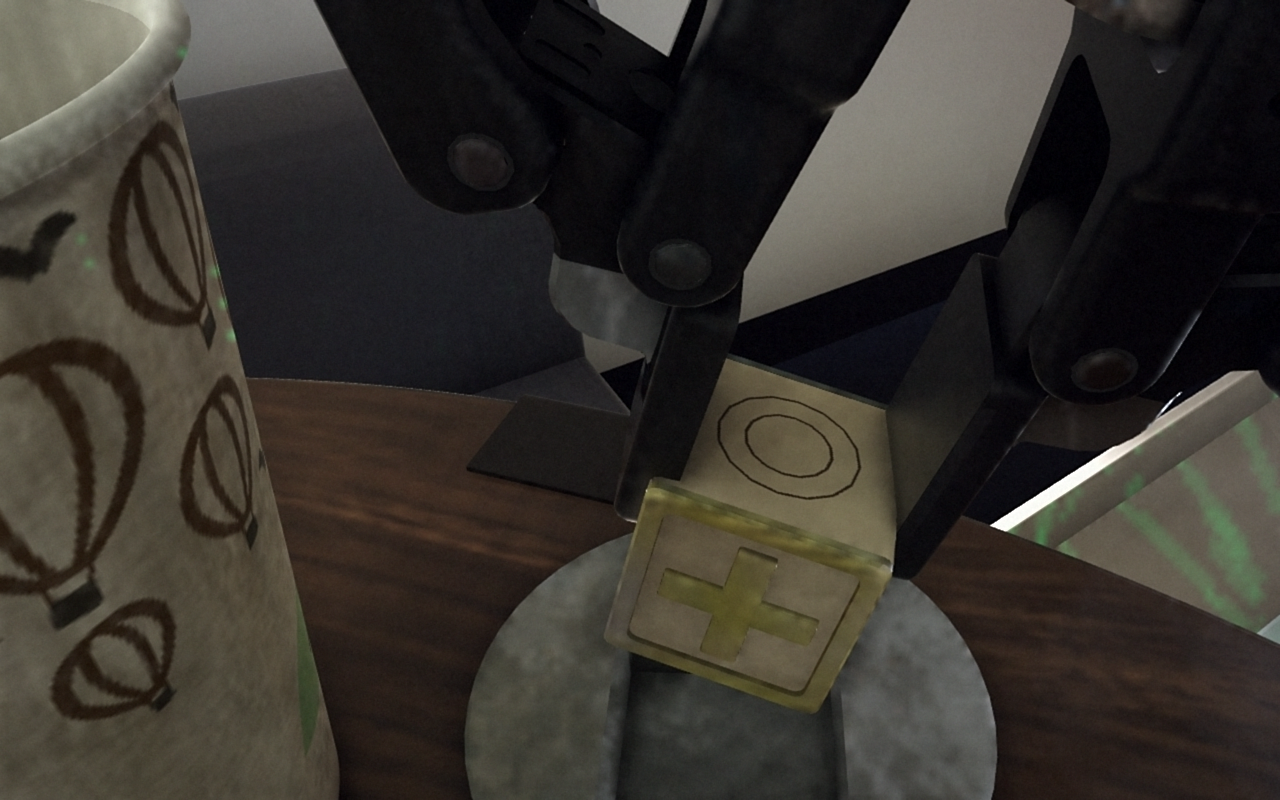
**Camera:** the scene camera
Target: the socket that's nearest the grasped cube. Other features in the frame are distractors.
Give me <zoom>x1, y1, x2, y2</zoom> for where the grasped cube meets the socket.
<zoom>520, 260, 1060, 800</zoom>
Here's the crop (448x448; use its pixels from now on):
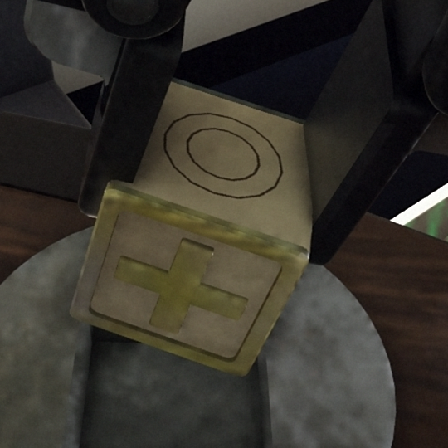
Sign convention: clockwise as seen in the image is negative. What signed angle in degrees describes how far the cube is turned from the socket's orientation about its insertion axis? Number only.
-9
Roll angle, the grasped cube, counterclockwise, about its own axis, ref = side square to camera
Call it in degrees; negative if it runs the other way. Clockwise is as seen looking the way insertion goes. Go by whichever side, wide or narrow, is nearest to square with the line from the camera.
6
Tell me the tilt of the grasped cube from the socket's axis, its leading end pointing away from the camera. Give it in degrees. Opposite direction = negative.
1
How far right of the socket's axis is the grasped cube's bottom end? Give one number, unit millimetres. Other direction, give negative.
1.1
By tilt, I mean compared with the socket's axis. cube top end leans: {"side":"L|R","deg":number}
{"side":"R","deg":16}
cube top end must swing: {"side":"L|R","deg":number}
{"side":"L","deg":16}
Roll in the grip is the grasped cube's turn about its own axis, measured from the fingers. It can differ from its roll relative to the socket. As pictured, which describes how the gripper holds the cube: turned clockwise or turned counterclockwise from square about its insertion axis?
It's held turned clockwise from square.
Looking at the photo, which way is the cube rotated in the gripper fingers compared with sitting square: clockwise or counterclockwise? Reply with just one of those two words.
clockwise
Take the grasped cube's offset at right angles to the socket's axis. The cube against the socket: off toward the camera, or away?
away
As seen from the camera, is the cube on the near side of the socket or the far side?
far
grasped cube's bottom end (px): (173, 277)
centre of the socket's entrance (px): (169, 363)
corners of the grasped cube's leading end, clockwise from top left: (114, 192), (264, 243), (244, 380), (67, 317)
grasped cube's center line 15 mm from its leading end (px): (197, 217)
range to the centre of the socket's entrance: 14.8 cm
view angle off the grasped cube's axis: 43°
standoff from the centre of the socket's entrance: 9.5 mm
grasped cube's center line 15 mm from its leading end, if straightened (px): (171, 214)
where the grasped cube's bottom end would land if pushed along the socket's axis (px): (174, 313)
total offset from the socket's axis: 10.6 mm
